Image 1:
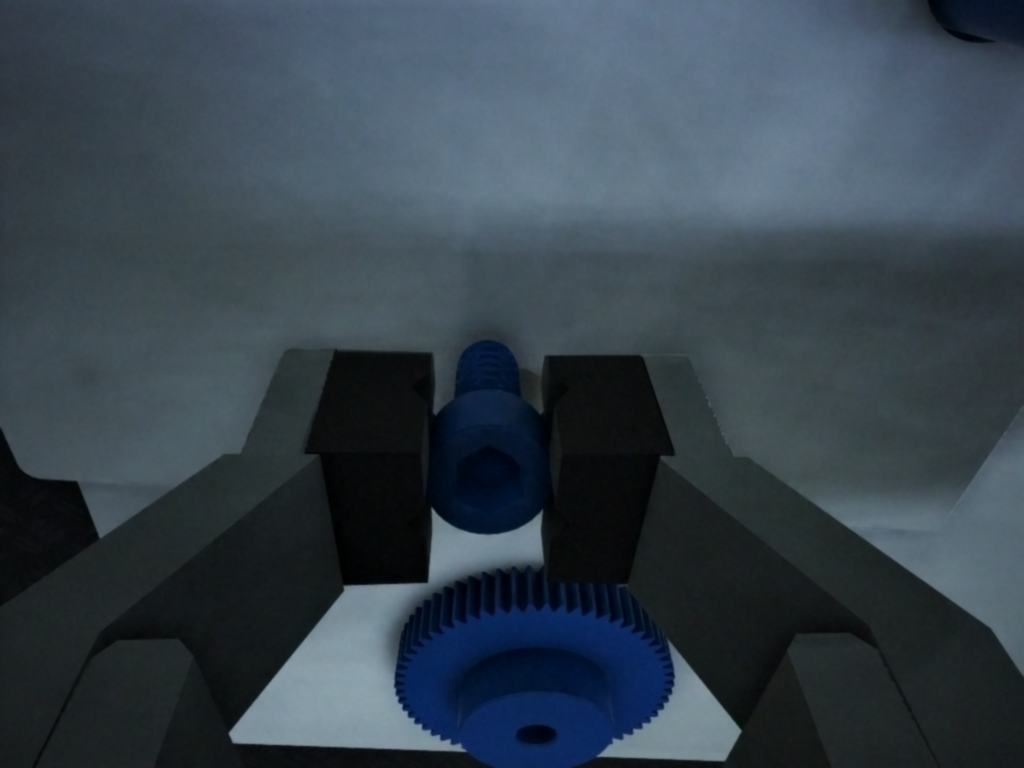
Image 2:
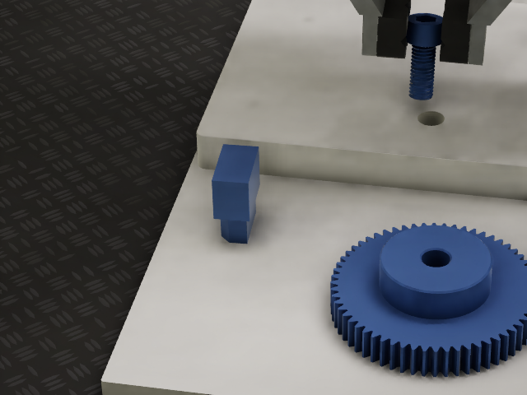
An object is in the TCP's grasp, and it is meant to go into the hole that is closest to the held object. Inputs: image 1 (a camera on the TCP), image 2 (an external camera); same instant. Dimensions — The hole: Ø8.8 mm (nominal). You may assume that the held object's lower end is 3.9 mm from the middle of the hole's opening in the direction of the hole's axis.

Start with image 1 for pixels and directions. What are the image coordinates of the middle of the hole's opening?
(515, 394)
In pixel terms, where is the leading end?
(487, 368)
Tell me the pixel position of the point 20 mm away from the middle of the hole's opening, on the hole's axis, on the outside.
(517, 493)
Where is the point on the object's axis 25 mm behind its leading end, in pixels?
(488, 467)
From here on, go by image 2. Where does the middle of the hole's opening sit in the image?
(430, 118)
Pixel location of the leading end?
(420, 96)
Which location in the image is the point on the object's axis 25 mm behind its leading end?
(425, 26)
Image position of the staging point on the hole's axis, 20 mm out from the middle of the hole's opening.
(432, 67)
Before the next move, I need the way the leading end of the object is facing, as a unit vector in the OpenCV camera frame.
[-0.03, 0.91, 0.42]
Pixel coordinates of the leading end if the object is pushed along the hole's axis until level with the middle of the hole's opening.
(420, 106)
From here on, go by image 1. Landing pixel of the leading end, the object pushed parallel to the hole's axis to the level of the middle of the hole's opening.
(488, 353)
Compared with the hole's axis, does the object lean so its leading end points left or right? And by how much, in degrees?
left, 1 deg
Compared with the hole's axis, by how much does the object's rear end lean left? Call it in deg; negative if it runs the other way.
-1
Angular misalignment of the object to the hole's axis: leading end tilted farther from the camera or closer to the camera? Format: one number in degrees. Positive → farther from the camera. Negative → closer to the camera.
11
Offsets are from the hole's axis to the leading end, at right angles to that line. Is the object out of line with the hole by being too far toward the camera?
Yes
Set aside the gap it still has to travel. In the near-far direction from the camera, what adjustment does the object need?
Move it farther from the camera.
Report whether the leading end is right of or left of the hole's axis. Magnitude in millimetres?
left, 3.9 mm
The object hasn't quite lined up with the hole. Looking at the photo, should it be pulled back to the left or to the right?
It should be pulled back to the right.
